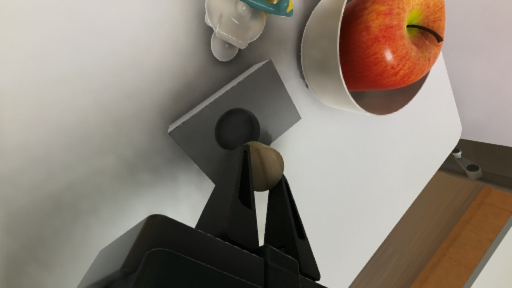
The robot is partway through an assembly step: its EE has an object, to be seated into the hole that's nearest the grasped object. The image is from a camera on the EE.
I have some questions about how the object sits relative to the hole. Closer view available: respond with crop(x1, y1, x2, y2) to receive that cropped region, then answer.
crop(200, 60, 350, 210)
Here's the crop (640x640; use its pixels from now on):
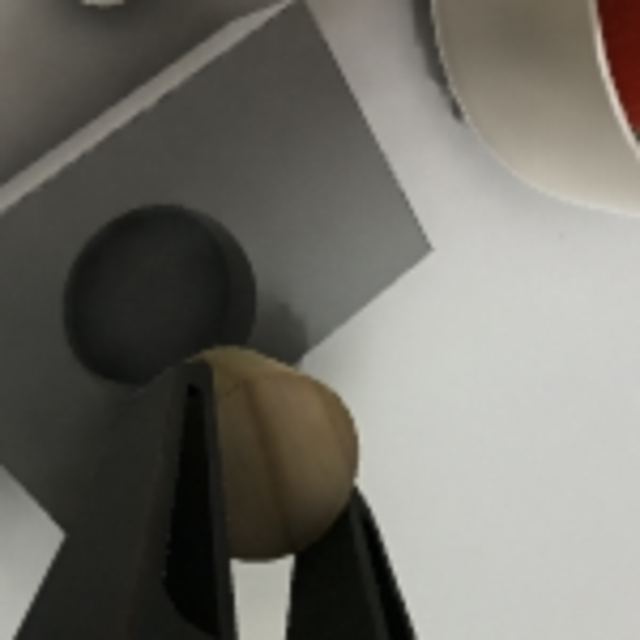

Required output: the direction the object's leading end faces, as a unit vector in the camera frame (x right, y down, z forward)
[-0.40, -0.20, 0.89]

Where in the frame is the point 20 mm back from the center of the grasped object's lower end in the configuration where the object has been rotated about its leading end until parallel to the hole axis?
(267, 471)

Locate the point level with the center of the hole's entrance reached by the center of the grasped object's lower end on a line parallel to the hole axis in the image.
(220, 429)

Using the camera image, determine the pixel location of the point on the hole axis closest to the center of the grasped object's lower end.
(166, 308)

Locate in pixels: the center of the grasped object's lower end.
(222, 431)

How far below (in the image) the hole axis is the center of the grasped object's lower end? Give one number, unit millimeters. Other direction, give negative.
+23.4

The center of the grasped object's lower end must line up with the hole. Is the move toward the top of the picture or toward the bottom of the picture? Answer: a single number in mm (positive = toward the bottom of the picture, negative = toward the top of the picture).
-23.4

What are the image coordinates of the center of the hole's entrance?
(164, 307)

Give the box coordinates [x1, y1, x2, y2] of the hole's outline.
[63, 205, 256, 403]
